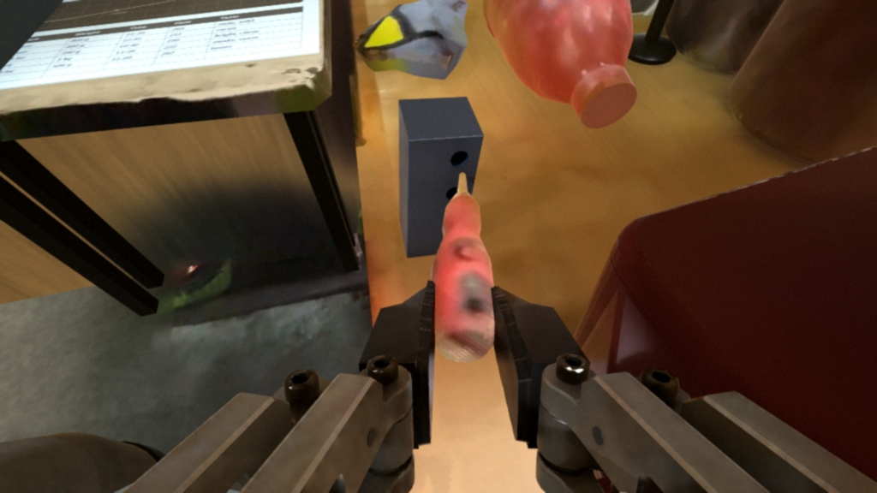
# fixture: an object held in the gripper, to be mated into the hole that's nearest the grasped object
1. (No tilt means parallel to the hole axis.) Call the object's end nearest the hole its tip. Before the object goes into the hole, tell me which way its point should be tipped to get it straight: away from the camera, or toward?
Toward

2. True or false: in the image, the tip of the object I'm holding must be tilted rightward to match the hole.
False

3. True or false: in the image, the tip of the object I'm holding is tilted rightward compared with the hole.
True

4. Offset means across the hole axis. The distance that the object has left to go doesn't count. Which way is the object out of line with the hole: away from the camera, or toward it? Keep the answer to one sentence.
It is out of line away from the camera.

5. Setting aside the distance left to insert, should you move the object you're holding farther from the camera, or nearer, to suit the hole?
Nearer

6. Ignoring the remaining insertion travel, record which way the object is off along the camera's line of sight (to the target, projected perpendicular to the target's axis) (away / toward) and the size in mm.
Away, 7.3 mm
